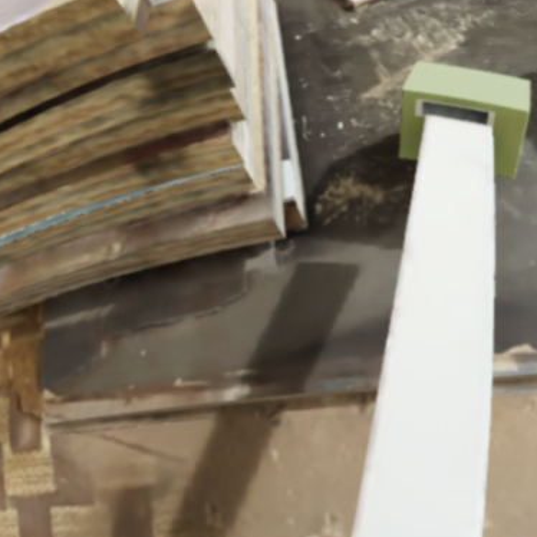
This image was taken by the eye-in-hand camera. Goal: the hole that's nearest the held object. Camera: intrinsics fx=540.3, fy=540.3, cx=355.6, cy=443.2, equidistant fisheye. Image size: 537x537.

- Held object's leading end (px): (458, 125)
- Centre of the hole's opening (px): (454, 113)
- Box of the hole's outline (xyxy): [421, 101, 488, 126]
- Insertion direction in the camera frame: [0.25, -0.85, 0.46]
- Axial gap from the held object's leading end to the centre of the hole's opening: 12 mm
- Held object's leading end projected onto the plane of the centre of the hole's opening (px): (461, 114)
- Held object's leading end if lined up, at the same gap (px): (451, 124)
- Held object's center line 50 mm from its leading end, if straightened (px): (442, 187)
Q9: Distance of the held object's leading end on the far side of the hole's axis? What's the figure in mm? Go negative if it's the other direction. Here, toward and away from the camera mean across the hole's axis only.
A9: 0
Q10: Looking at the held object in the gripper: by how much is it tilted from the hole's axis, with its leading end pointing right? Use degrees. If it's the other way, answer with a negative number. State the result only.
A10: -5
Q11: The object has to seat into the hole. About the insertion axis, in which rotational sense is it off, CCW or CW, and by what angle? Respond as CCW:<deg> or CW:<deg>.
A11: CW:3
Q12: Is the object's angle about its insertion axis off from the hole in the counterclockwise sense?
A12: No.
